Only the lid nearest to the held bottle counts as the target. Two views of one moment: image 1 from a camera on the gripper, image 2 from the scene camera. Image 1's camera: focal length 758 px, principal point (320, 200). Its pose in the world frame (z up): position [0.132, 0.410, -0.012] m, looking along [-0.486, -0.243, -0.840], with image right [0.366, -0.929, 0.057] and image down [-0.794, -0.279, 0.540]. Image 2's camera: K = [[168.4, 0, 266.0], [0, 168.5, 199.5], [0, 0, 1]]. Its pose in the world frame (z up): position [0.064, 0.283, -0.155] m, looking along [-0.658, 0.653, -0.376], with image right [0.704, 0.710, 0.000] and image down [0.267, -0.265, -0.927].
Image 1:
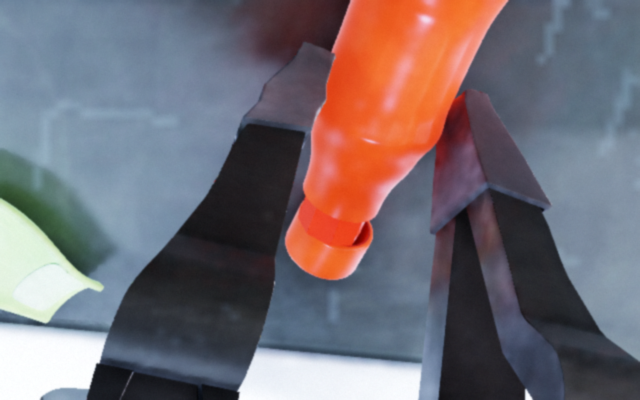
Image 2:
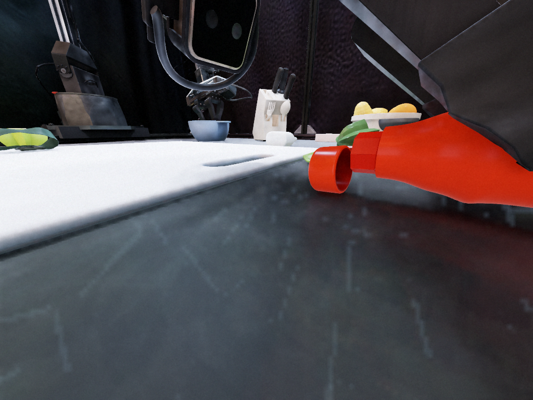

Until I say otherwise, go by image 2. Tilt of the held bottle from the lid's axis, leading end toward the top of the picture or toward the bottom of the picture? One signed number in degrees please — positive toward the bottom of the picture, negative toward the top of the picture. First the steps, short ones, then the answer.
Leading end at (356, 153)
30 mm back along its center line: (463, 153)
If it were straight, that would be at (465, 148)
The difference has a component of 5.2 px toward the bottom of the picture
At about 3.58 px/mm, that's 5.2 / 3.58 = 1.5 mm
Its back end leans asin(1.5 / 30) = 3° that way, so its leading end points toward the top of the picture
=> -3
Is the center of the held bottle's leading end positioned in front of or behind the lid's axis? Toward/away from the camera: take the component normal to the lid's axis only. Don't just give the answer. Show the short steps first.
Image 2: leading end at (356, 153), lid at (344, 170)
Image 1: leading end at (328, 225), lid at (337, 220)
Let g be the gap along the axis, d the offset away from image 2's camera, and s the offset downward in image 2
s ≈ -7.0 mm
In image 2 it looks 3.7 mm out along the axis: 0.93 g + 0.36 d + 0.02 s = 3.7
In image 1 it looks -1.3 mm across the axis (right is positive): -0.97 d - 0.23 s = -1.3
Solving: g = 3.0 mm, d = 3.0 mm
=> behind
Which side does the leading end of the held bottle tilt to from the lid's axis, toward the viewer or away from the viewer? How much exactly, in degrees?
toward, 4°
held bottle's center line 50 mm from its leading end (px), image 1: (406, 43)
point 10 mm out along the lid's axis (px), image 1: (353, 191)
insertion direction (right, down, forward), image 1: [-0.37, 0.72, 0.58]
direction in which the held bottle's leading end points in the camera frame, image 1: [-0.31, 0.77, 0.55]
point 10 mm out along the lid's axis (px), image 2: (371, 170)
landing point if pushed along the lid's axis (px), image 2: (348, 153)
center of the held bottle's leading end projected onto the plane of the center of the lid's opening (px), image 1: (324, 233)
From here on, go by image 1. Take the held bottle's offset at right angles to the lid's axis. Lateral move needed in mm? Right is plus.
1.3 mm
